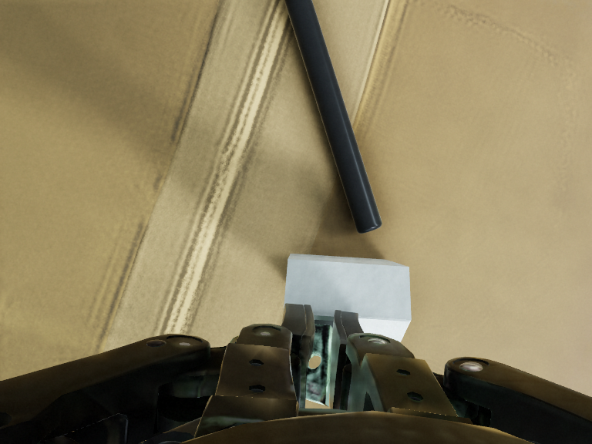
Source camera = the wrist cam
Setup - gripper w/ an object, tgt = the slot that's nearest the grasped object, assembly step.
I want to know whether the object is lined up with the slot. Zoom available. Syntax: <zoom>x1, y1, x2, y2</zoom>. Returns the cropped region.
<zoom>230, 280, 390, 440</zoom>
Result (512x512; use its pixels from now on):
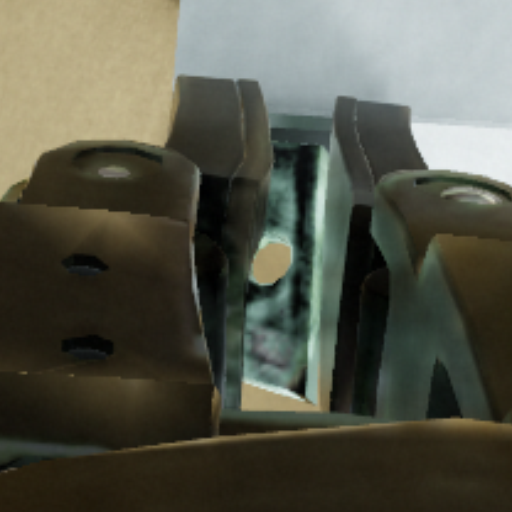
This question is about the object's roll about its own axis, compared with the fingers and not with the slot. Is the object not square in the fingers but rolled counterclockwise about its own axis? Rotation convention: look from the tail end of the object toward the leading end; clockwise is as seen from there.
yes
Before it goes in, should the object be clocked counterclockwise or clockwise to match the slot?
clockwise
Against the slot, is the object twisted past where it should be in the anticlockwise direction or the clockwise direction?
anticlockwise
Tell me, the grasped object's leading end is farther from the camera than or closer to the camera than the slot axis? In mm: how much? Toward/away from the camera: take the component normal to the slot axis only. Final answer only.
2.7 mm closer
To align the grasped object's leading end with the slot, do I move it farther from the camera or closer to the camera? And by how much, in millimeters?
2.7 mm farther
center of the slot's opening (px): (276, 139)
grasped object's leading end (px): (278, 138)
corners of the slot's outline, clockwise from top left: (212, 123), (342, 132), (338, 154), (211, 145)
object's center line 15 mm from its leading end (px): (269, 288)
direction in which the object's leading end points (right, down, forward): [0.07, -0.86, 0.50]
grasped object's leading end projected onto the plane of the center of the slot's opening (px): (279, 129)
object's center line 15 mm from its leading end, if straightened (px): (270, 287)
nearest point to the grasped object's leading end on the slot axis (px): (275, 148)
